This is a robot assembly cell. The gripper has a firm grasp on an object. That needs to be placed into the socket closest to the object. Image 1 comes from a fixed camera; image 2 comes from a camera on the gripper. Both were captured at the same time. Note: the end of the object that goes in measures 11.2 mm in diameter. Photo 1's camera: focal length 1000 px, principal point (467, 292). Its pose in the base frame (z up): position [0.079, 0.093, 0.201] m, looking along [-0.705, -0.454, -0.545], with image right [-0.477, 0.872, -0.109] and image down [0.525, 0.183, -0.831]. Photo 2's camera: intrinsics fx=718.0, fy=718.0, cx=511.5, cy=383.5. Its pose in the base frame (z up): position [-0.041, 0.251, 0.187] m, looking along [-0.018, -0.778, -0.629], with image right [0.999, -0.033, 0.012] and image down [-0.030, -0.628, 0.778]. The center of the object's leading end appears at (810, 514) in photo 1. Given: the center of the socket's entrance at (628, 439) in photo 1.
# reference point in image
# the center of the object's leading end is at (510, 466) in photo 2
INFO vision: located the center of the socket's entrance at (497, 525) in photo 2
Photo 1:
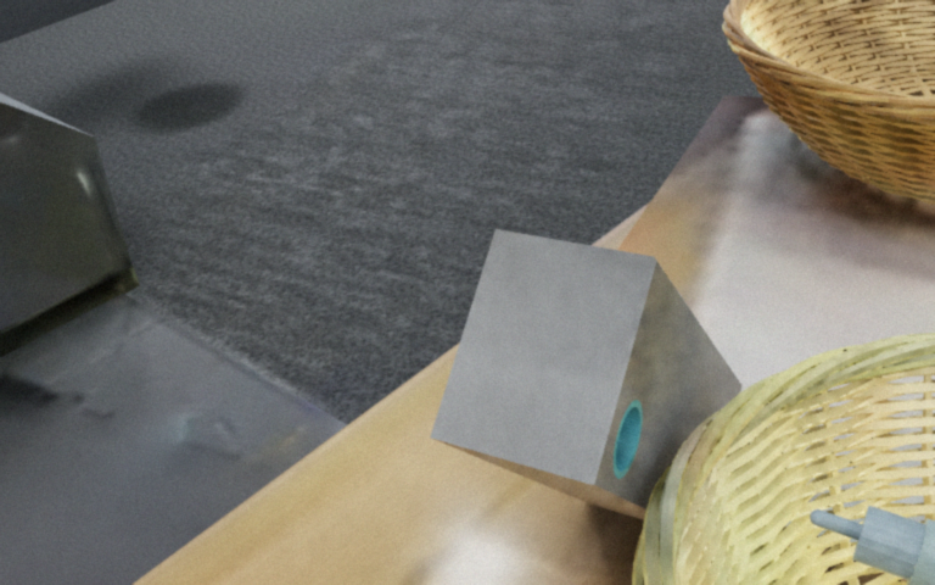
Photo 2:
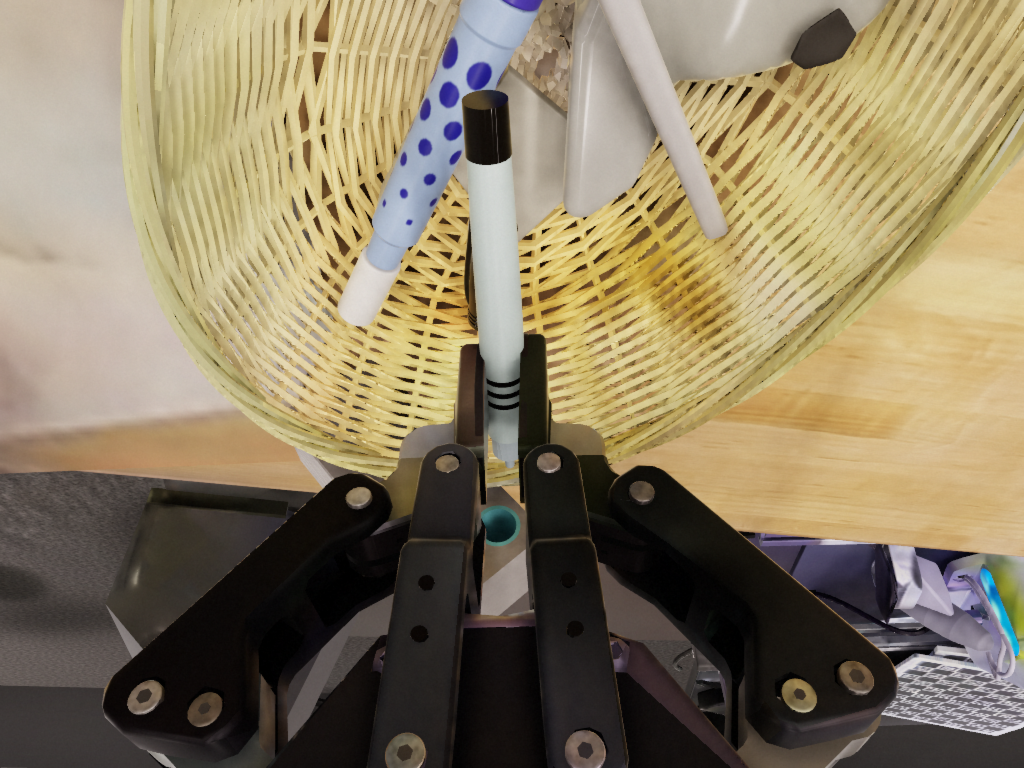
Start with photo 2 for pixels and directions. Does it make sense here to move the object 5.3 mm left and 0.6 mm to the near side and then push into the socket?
Not yet. Tilt the object's back end 6° to the near side, pivoting on its leading end. Then make that move, and slide it straight in.
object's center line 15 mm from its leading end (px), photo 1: (905, 548)
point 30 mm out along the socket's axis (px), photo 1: (794, 483)
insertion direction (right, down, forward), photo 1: [-0.87, -0.18, 0.45]
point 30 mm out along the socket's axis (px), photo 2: (492, 477)
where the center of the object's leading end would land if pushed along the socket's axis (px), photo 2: (513, 522)
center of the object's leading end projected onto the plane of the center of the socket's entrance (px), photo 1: (617, 461)
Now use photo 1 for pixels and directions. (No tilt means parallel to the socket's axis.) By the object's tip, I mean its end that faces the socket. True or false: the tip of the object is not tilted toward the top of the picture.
False
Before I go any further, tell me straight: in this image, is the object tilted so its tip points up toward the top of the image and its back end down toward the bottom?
Yes
